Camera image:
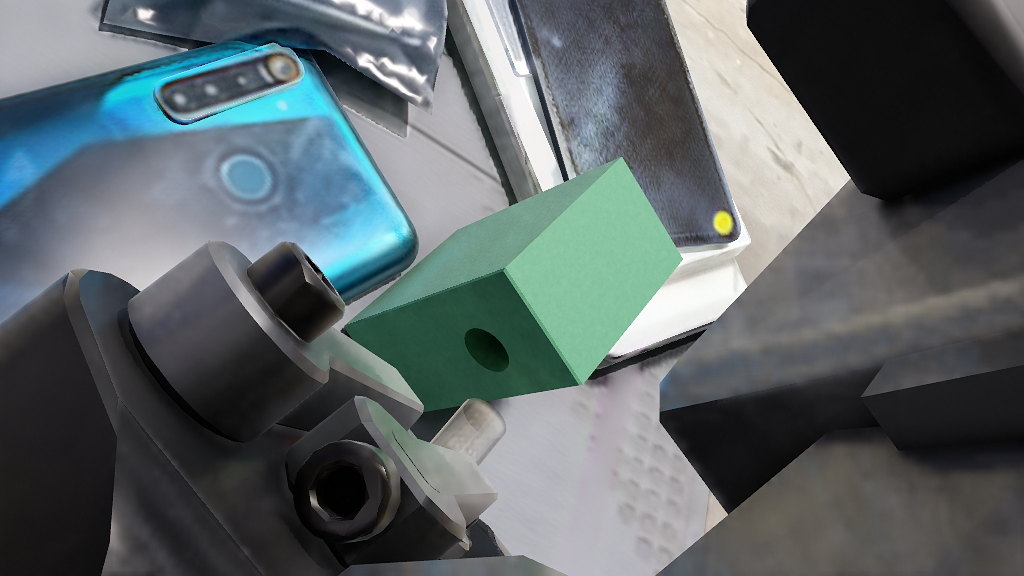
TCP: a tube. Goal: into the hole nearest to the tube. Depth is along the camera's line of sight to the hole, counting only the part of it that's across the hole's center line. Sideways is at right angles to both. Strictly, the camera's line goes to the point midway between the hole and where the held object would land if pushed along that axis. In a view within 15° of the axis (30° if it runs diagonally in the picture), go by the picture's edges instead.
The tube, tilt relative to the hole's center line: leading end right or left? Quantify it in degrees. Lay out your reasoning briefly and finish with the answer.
Leading end at (484, 418)
10 mm back along its center line: (457, 450)
If it were straight, that would be at (455, 450)
The difference has a component of 1.0 px right
At about 4.98 px/mm, that's 1.0 / 4.98 = 0.2 mm
Its tail end leans asin(0.2 / 10) = 1° that way, so its leading end points left
Answer: left, 1°
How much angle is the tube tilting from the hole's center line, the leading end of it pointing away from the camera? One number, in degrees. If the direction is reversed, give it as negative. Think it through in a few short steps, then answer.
If it were straight, the tube would be seen about 59° from end-on
It's seen about 56° from end-on
Its tail end leans 59 - 56 = 3° toward the camera, so its leading end points away from the camera
Answer: 3
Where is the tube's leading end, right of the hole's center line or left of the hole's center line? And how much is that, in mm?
right, 9.6 mm
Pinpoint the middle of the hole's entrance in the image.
(486, 350)
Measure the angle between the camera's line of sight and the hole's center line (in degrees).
56°
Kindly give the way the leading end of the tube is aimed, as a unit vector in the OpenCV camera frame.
[0.51, -0.53, 0.67]
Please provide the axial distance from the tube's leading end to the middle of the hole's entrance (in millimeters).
13.4 mm
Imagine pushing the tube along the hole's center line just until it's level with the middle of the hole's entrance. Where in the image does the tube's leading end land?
(519, 379)
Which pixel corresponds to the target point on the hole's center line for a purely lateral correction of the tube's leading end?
(450, 388)
